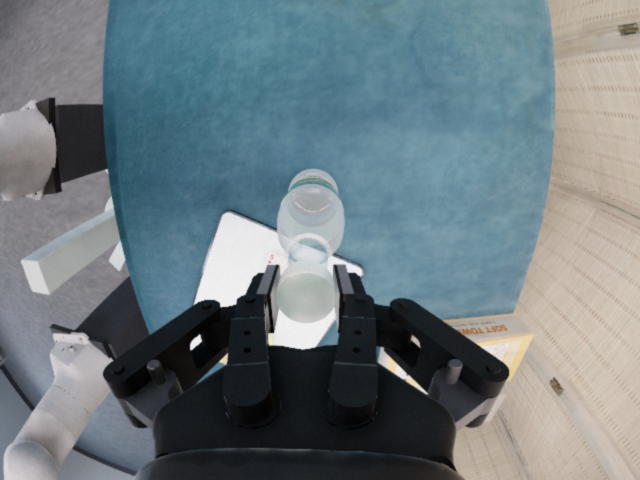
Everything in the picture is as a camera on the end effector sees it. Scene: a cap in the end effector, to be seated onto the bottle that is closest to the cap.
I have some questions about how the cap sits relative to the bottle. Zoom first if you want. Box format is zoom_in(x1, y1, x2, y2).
zoom_in(250, 210, 350, 310)
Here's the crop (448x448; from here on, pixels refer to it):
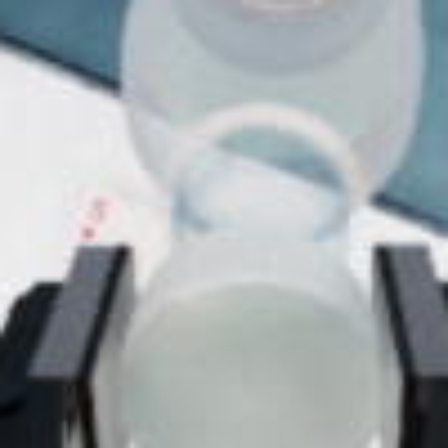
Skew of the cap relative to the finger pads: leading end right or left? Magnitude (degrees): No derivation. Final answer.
Right, 1°
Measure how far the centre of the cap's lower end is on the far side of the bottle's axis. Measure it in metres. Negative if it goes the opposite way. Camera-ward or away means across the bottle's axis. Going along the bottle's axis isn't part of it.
+0.0037
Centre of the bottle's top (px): (258, 258)
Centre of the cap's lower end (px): (254, 335)
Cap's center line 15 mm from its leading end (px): (251, 394)
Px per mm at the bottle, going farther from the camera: 6.6
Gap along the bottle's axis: 0.0139 m
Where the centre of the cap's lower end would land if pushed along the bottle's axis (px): (257, 282)
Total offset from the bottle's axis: 0.0037 m
